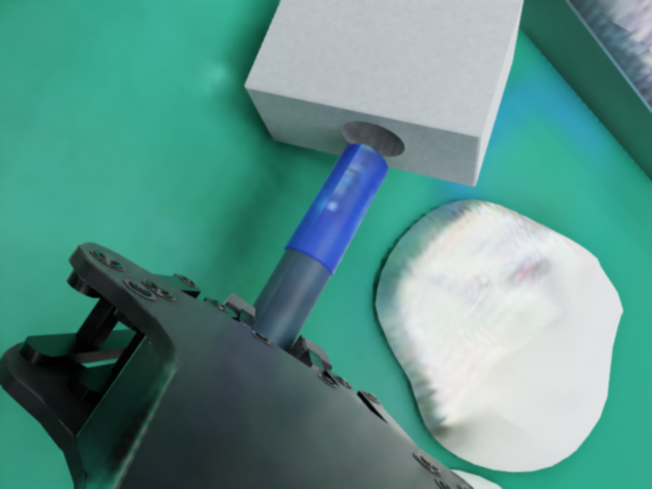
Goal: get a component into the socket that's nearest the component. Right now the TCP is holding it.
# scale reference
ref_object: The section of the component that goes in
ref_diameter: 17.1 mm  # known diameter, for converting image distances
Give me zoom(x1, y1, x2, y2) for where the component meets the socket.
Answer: zoom(170, 60, 460, 350)
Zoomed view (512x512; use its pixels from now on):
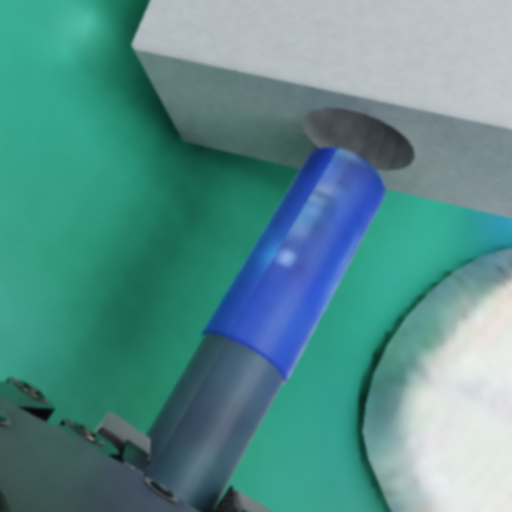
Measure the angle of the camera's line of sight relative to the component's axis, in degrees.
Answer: 62°
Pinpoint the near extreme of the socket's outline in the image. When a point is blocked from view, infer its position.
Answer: (366, 114)
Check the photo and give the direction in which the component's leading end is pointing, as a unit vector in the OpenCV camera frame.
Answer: [0.47, -0.83, 0.32]
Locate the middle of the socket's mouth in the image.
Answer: (357, 140)
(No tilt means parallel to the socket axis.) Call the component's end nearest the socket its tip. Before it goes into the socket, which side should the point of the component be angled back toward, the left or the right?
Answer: It should be angled back toward the left.
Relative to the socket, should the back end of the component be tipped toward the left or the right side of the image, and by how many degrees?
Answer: Toward the right side, 9 degrees
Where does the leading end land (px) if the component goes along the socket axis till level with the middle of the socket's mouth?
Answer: (359, 141)
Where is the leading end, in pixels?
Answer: (349, 171)
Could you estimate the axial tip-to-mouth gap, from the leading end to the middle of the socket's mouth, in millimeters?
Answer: 6.6 mm
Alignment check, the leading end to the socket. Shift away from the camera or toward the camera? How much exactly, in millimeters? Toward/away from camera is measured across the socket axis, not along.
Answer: 0.0 mm
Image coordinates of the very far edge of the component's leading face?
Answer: (342, 190)
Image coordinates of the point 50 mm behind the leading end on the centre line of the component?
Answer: (222, 395)
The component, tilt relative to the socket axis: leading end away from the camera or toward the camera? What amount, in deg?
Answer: Away, 4°
